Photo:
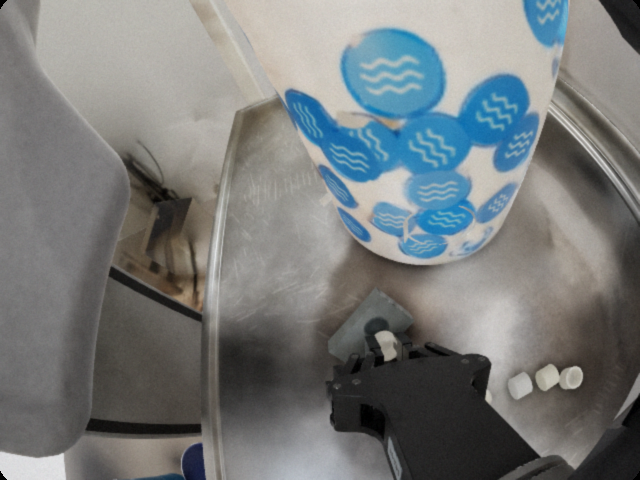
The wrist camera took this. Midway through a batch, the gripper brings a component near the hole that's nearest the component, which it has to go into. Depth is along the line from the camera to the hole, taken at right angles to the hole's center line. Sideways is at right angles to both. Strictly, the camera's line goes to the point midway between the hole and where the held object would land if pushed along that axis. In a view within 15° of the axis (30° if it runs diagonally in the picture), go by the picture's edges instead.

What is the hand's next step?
Swing the component's rear end 3° to the left, pivoting on its leading end. Move the component 1.0 mm to the left and 11.6 mm toward the viewer. Then slide it straight in.

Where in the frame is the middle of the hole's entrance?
[376, 328]

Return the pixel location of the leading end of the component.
[382, 341]

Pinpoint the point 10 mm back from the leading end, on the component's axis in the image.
[385, 347]

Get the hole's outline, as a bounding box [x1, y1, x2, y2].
[363, 317, 389, 340]

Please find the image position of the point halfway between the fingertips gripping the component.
[384, 345]

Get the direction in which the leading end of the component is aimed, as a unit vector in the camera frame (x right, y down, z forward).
[-0.03, -0.13, 0.99]

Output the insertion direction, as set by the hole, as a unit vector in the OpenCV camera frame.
[0.02, -0.14, 0.99]

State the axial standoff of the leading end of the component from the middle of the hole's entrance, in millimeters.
0.6 mm

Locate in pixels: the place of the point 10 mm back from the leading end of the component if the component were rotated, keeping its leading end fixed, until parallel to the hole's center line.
[385, 347]

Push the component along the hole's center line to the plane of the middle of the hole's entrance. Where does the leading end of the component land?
[382, 340]
